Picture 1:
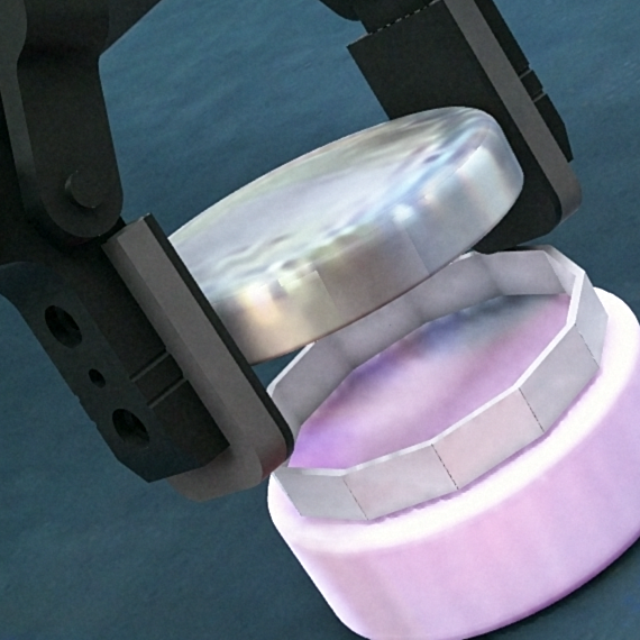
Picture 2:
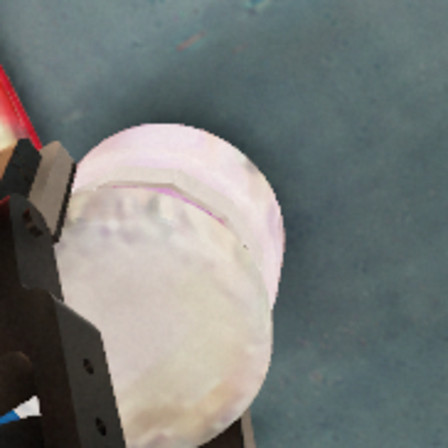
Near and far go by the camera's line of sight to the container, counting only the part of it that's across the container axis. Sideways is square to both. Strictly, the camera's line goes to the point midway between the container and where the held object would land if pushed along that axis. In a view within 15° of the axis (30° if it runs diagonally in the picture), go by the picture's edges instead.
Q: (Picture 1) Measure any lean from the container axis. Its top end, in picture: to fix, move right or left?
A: left
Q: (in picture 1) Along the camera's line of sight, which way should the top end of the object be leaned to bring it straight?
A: Toward the camera
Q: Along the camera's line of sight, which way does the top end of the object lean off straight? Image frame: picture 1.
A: Away from the camera
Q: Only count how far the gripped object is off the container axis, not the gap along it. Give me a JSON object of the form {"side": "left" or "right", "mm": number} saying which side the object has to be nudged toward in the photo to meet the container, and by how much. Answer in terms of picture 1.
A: {"side": "right", "mm": 4.2}
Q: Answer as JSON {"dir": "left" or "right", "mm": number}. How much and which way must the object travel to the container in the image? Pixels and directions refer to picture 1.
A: {"dir": "right", "mm": 4.2}
